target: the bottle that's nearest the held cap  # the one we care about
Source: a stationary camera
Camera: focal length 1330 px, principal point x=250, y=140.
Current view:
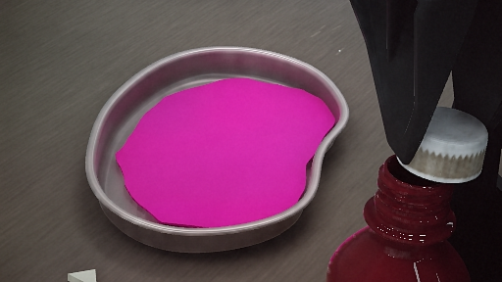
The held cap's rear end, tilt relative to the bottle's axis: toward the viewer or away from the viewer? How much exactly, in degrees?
3° away

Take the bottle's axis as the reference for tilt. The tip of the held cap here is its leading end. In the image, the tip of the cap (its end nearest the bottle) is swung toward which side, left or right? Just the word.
left

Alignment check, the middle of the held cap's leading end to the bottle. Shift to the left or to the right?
left

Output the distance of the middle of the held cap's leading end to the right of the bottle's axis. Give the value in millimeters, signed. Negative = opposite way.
6.8
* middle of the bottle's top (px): x=417, y=169
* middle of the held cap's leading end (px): x=438, y=161
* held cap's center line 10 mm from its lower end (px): x=444, y=136
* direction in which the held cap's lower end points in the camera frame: [-0.12, 0.88, 0.47]
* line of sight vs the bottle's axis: 59°
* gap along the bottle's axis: 3.1 mm
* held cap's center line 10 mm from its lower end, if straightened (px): x=443, y=137
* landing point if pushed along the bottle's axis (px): x=437, y=169
